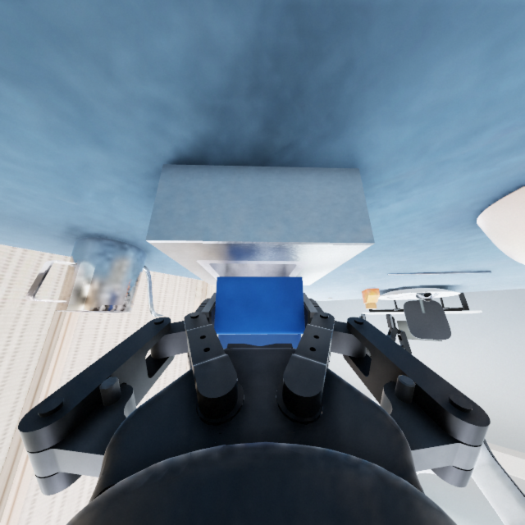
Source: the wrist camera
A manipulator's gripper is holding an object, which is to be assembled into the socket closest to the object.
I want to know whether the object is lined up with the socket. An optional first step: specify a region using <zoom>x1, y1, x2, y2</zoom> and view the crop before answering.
<zoom>200, 230, 380, 410</zoom>
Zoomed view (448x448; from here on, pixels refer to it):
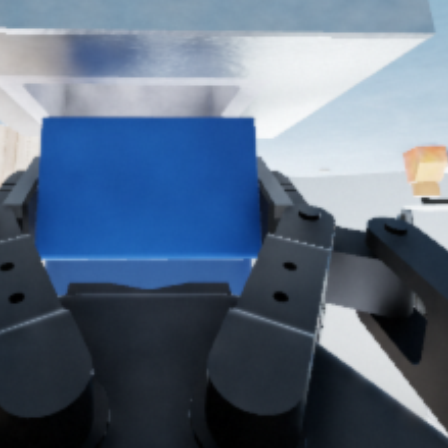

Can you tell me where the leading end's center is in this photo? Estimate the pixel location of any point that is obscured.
(148, 128)

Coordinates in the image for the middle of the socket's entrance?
(134, 111)

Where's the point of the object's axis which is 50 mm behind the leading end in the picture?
(148, 276)

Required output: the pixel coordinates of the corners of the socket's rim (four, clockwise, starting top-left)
(20, 83), (242, 85), (210, 129), (61, 128)

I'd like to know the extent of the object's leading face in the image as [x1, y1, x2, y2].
[40, 116, 256, 136]

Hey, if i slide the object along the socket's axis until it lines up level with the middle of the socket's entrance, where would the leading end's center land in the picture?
(148, 113)

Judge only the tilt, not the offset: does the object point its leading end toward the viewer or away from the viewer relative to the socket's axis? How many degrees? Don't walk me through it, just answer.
Toward, 5 deg

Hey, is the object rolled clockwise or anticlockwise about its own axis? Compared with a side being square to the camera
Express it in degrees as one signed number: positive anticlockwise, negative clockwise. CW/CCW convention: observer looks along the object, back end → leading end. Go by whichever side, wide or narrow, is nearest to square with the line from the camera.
0

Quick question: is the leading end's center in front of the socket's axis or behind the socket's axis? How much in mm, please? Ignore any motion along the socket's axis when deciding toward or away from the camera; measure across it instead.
Can't tell exactly from this view: probably between 5.0 mm in front and 9.0 mm behind. A closer look or another angle would help.
